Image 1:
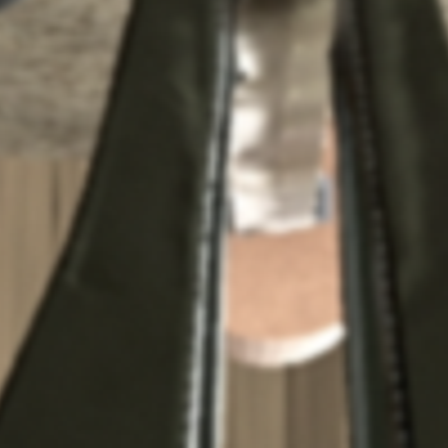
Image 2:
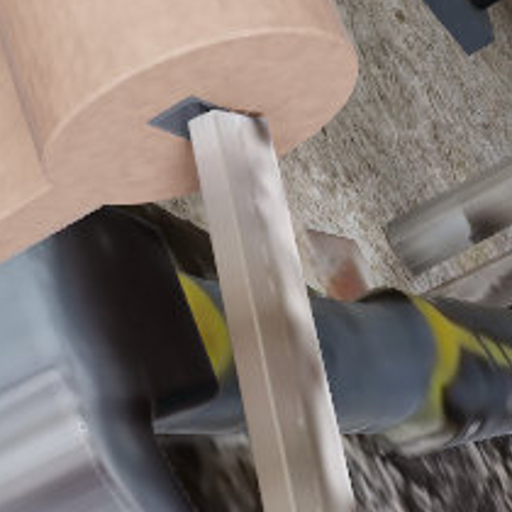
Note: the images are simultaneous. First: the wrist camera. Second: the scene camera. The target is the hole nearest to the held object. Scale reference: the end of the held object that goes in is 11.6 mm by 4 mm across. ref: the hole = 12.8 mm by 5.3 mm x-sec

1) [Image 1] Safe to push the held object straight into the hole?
Not yet. Tilt the held object's back end 9.6° down in the image, pivoting on its leading end. Twist it 7.5° clockwise, as seen from its back end. Move the held object 2.8 mm up in the image. Then guide it straight in.
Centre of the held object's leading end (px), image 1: (272,219)
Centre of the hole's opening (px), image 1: (274,199)
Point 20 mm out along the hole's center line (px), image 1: (278,171)
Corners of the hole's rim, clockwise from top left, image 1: (227,180), (322,180), (322,218), (227,218)
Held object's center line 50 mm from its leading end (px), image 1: (275,62)
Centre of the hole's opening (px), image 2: (204,123)
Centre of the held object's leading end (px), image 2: (227,116)
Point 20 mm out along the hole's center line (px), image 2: (263,280)
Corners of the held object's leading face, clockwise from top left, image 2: (184,115), (212,102), (269,117), (241,130)
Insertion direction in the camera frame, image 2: [-0.34, -0.85, 0.40]
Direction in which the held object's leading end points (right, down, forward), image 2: [-0.20, -0.92, 0.33]
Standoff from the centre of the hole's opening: 0.5 mm
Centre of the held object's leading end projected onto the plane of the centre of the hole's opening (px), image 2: (226,112)
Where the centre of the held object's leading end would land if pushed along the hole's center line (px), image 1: (272,220)
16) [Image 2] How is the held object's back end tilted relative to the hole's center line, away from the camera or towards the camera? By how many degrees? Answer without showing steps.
Away, 4.6°
